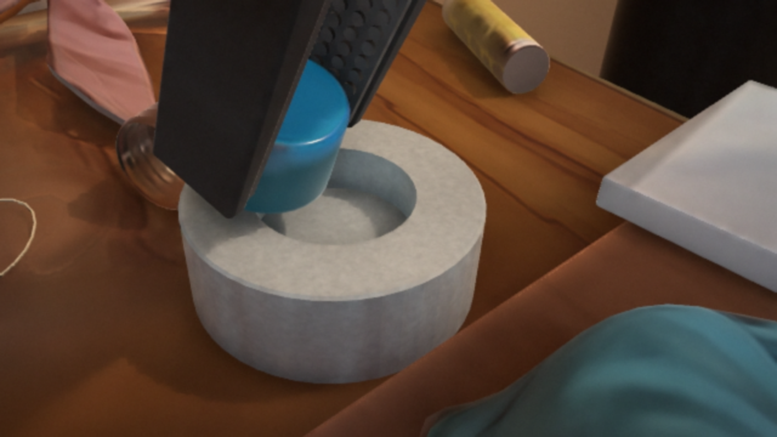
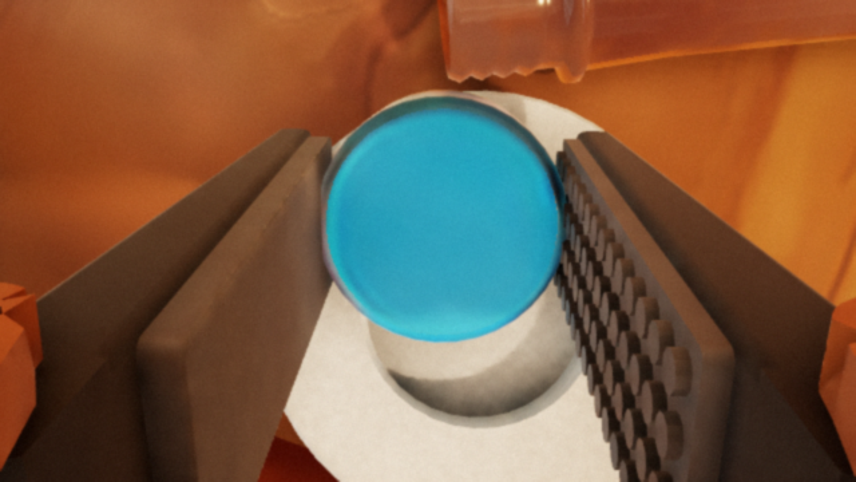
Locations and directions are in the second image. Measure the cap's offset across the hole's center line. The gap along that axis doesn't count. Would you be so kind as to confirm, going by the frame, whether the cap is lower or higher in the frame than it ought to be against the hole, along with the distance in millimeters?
Higher, 16.5 mm

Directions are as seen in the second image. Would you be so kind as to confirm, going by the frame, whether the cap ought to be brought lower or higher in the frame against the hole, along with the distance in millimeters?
Lower, 16.5 mm

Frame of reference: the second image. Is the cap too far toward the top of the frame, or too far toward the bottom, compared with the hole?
Too far toward the top

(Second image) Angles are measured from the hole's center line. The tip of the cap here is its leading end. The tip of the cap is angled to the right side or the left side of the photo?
It is angled to the right side.

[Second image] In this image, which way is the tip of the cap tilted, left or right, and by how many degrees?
Right, 2 degrees

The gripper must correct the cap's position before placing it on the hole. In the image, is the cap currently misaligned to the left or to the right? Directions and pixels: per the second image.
To the left

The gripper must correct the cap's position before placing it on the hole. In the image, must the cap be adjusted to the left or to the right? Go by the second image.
To the right

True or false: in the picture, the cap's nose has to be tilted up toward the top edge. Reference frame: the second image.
False
